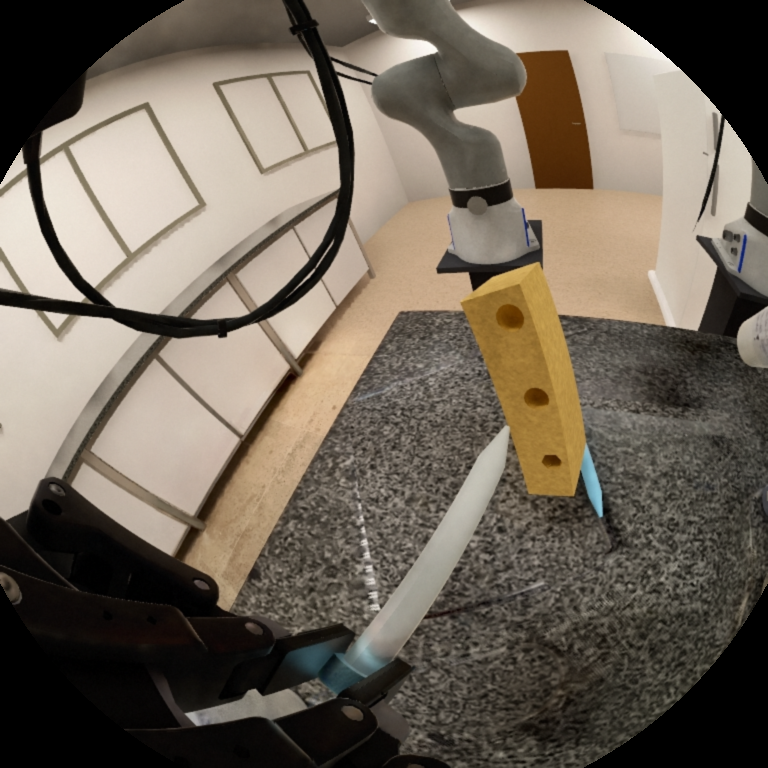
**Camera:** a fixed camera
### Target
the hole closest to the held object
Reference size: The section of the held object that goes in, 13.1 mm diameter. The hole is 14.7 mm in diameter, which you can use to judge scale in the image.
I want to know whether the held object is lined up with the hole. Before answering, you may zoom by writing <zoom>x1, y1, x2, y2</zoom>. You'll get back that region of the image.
<zoom>420, 350, 580, 510</zoom>
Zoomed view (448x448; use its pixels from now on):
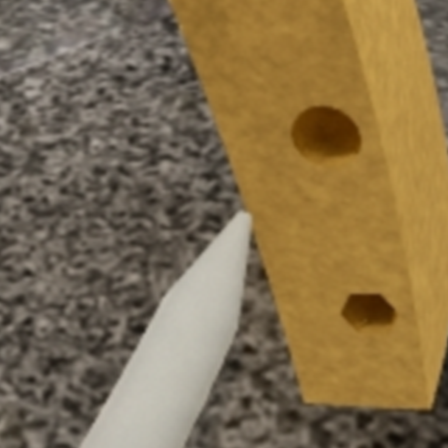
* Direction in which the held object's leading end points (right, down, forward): [0.56, -0.61, 0.56]
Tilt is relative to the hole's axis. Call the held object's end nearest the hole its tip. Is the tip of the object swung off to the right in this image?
No.
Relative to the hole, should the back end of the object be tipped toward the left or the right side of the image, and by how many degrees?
Toward the left side, 2 degrees
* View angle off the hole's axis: 37 deg
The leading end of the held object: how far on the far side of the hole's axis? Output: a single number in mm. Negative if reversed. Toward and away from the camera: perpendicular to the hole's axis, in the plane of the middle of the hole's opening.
1.2
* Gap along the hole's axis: 29.4 mm
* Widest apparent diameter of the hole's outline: 71 px
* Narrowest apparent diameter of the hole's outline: 59 px
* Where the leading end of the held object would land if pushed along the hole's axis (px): [288, 125]
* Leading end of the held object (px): [244, 217]
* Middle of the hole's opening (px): [326, 137]
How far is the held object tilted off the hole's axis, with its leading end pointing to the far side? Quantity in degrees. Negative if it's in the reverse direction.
-6
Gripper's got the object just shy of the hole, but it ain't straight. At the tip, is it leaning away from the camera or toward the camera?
Toward
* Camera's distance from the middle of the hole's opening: 17.3 cm
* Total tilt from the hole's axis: 6 deg
